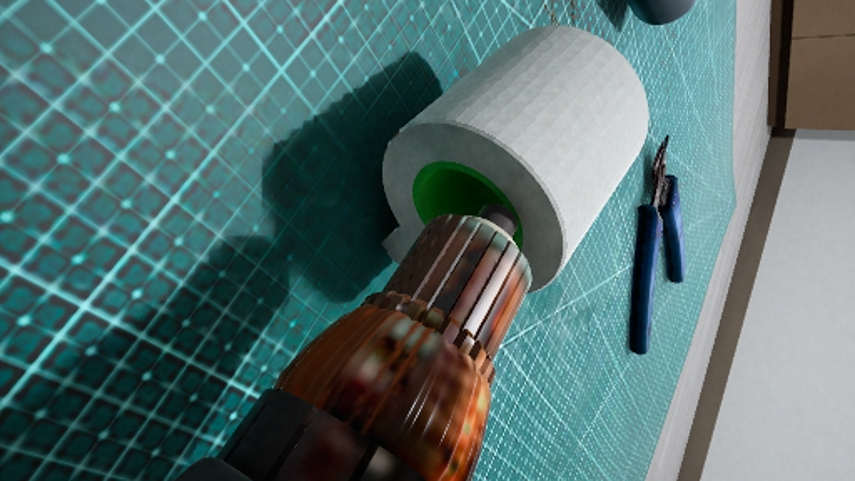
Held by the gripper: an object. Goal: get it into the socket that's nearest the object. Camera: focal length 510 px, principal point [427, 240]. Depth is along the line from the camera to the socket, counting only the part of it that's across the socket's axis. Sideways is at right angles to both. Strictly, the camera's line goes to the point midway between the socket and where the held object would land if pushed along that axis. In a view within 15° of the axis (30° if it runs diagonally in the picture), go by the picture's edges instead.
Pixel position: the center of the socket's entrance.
[464, 217]
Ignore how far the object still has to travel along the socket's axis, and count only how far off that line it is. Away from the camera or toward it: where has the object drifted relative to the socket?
Toward it
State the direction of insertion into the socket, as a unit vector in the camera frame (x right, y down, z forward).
[0.57, -0.61, 0.55]
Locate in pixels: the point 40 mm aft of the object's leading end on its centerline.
[372, 428]
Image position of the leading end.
[500, 216]
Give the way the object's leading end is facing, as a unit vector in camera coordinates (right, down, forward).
[0.49, -0.73, 0.48]
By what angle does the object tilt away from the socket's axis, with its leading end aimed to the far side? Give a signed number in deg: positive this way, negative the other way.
-5
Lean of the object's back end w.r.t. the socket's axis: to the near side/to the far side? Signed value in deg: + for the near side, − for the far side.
-5
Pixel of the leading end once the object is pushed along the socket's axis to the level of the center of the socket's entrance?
[503, 212]
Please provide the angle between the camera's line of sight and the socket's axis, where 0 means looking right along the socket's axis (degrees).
52 deg
